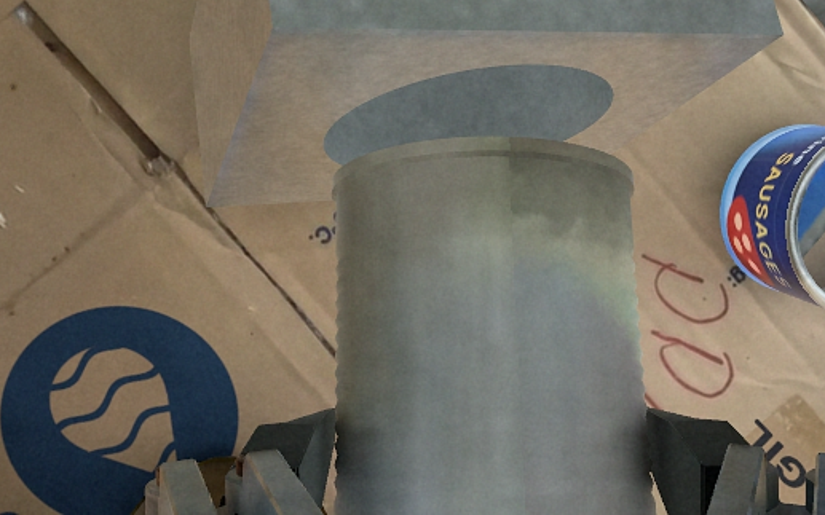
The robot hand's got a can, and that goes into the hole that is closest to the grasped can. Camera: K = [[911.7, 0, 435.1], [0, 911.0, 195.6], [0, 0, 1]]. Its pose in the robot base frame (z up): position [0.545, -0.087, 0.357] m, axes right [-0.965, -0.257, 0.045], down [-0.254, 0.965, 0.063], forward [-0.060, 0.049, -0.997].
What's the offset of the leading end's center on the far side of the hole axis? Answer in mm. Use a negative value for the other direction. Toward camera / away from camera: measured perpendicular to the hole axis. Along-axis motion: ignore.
-7.1
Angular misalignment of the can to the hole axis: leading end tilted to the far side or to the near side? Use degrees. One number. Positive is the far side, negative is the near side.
1
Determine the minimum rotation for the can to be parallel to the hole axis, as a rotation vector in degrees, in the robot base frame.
[1, -3, 9]
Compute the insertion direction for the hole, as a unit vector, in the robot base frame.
[0.38, -0.86, -0.34]
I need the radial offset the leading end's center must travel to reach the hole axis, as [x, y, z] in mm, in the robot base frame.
[-1.1, 2.1, -6.7]
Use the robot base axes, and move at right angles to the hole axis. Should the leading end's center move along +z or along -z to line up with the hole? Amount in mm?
-z, 6.7 mm
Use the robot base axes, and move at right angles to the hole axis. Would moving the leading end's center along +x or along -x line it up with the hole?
-x
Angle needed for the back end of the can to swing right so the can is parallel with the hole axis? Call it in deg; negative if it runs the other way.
9
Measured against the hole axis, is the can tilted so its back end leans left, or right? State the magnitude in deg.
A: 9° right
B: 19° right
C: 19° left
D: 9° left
D
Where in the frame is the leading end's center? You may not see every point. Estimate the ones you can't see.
[481, 185]
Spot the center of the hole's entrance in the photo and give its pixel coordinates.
[468, 127]
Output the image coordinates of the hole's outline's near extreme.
[457, 70]
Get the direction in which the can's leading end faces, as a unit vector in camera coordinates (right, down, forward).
[0.00, -0.96, 0.28]
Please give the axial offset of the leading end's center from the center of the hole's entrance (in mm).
18.7 mm
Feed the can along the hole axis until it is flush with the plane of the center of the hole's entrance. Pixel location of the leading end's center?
[468, 117]
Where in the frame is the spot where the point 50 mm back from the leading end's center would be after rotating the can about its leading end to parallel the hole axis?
[518, 383]
